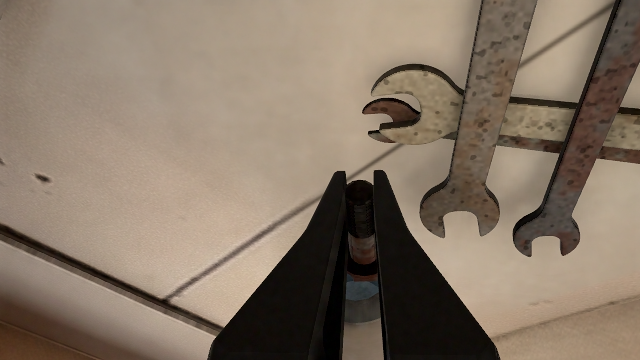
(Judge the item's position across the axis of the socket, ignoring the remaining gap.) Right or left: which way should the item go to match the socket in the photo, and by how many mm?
Left, 3.6 mm
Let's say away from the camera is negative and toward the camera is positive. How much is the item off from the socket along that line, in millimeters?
-1.8 mm
